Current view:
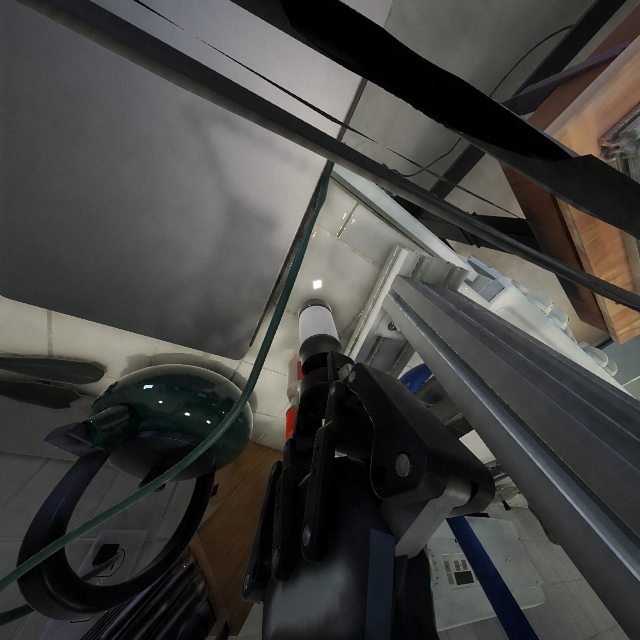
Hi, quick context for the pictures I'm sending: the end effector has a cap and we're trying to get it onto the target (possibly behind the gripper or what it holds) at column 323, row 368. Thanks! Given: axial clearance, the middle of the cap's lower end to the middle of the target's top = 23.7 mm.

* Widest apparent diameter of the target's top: 43 px
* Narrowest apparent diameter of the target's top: 31 px
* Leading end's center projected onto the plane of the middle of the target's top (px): [323, 365]
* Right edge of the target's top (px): [345, 365]
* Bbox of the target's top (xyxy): [301, 352, 344, 383]
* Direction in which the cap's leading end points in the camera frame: [-0.10, -0.51, 0.85]
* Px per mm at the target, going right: 1.1
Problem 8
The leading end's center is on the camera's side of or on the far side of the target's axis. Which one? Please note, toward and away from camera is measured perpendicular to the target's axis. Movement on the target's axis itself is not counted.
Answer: Camera's side
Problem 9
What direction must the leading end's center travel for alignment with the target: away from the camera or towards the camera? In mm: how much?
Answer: 4 mm away
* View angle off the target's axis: 46°
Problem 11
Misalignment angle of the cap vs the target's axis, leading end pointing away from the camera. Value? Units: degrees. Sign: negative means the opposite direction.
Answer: 1
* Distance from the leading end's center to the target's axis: 4 mm
